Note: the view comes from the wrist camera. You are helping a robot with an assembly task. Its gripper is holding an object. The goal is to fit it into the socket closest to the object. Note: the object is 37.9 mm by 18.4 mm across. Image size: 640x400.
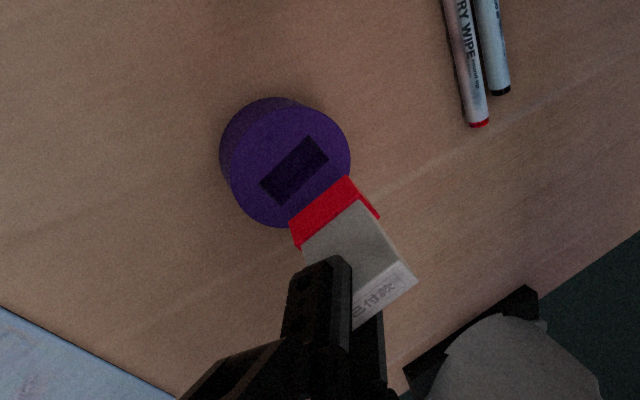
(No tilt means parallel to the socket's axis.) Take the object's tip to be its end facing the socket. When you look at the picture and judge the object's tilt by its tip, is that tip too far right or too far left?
The tip is too far right.
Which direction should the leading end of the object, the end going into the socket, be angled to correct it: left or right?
left
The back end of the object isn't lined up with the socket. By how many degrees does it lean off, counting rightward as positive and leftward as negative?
-10°
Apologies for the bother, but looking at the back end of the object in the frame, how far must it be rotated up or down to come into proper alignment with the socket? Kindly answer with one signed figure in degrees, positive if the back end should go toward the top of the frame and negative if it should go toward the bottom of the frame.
+5°
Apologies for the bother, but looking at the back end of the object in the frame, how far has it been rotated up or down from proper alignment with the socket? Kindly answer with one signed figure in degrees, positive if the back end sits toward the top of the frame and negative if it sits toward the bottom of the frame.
-5°
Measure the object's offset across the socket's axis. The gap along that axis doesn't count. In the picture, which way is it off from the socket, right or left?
right
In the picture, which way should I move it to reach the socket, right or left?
left
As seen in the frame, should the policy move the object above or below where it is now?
Above
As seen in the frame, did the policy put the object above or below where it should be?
Below
